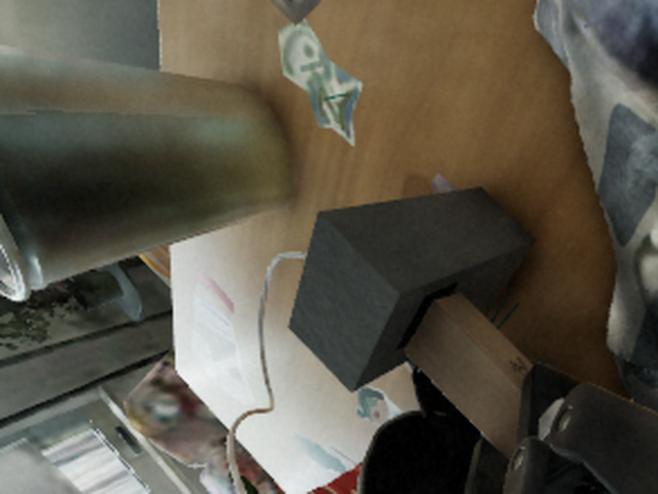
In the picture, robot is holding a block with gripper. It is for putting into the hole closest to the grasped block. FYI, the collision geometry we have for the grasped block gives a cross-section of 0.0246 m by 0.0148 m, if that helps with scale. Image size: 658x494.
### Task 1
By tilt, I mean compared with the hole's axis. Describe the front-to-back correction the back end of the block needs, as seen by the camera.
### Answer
Leaning away from the camera
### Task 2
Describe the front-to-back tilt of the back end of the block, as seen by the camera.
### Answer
Leaning toward the camera
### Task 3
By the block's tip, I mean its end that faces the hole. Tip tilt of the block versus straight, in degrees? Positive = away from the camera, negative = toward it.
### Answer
+3°
